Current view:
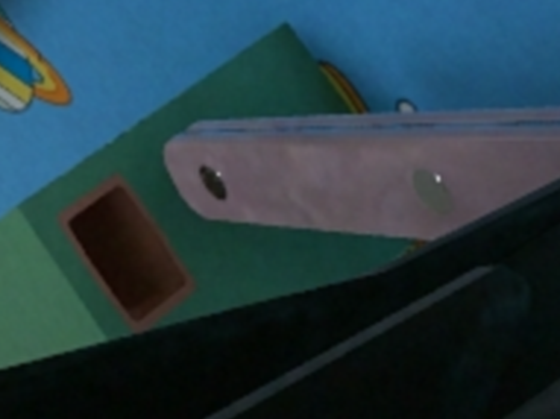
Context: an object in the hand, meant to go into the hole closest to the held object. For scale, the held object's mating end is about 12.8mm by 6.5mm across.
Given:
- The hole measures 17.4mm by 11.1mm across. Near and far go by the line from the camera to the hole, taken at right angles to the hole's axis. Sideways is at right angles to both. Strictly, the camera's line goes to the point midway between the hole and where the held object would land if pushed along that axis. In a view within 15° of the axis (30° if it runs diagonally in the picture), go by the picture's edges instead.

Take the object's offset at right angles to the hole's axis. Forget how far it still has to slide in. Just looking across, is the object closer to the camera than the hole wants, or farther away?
farther away
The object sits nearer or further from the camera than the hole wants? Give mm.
Further, 10.6 mm.
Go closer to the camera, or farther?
Closer.
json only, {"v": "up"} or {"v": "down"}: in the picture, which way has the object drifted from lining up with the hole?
{"v": "up"}
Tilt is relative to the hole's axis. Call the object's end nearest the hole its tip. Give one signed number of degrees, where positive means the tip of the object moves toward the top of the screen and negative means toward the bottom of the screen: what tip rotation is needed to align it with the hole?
-16
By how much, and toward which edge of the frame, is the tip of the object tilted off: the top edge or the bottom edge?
16° toward the top edge
